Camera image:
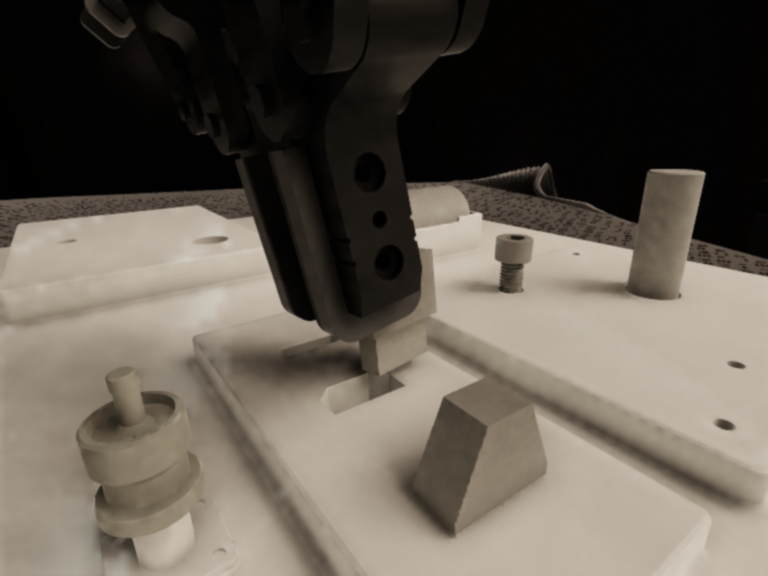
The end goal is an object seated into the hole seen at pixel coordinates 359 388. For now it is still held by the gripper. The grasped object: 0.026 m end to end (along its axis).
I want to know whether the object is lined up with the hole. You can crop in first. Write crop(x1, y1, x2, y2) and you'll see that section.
crop(270, 240, 510, 480)
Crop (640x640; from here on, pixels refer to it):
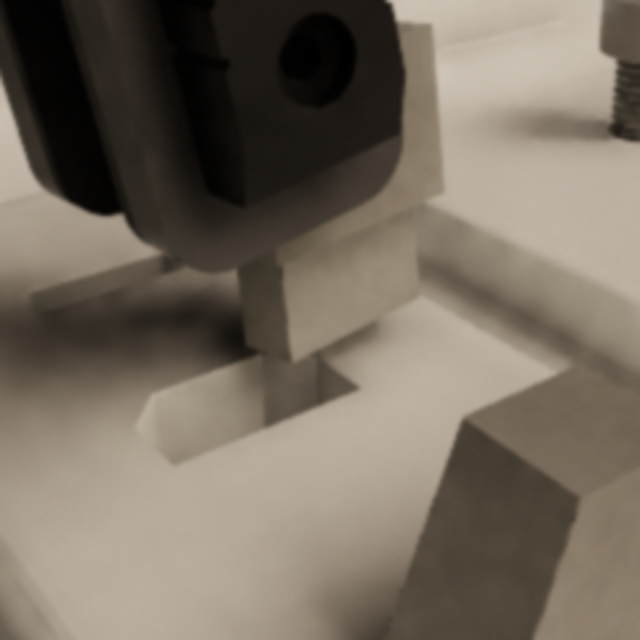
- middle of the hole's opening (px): x=239, y=397
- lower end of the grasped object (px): x=327, y=317
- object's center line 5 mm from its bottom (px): x=322, y=267
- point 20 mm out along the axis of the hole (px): x=230, y=183
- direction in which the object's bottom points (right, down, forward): [0.10, 0.96, 0.26]
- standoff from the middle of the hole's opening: 3.1 mm
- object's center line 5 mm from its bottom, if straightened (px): x=327, y=268
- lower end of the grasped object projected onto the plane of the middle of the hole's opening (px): x=328, y=346
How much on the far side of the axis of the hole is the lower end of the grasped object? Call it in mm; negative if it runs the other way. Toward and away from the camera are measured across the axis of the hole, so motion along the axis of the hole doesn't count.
8.1
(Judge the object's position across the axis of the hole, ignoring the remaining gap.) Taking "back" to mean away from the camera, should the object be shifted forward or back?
forward
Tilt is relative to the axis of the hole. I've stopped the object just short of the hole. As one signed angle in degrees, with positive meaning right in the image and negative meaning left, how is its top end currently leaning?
-5°
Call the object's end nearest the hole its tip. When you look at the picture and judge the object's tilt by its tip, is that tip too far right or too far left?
The tip is too far right.
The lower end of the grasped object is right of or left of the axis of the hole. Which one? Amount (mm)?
right, 8.0 mm
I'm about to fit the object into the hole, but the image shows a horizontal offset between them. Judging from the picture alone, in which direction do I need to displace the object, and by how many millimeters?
Left, 8.0 mm.
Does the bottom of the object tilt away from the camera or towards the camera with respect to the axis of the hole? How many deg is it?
towards, 5°
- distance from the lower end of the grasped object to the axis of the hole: 11.4 mm
